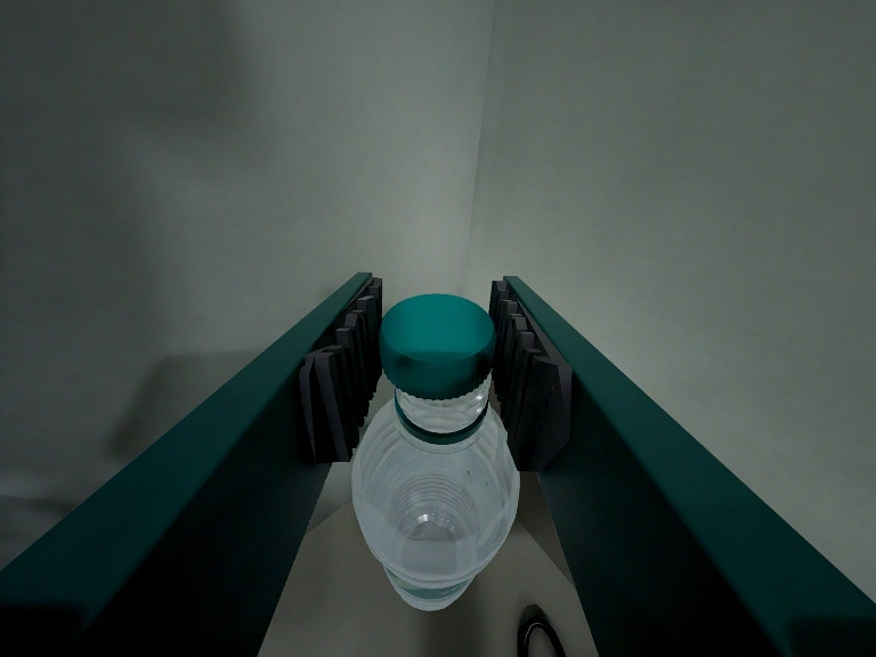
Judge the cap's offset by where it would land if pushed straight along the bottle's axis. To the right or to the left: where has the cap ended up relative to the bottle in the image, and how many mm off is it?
To the left, 2.1 mm
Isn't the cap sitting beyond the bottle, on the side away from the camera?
Yes
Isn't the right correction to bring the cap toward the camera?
Yes
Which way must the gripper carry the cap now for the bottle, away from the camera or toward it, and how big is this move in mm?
Toward the camera, 2.8 mm.
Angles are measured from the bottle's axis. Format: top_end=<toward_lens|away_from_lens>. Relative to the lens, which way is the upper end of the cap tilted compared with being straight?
top_end=away_from_lens
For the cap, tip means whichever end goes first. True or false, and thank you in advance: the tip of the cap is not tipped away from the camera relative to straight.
True
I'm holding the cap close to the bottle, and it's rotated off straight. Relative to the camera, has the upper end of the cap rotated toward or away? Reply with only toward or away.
away
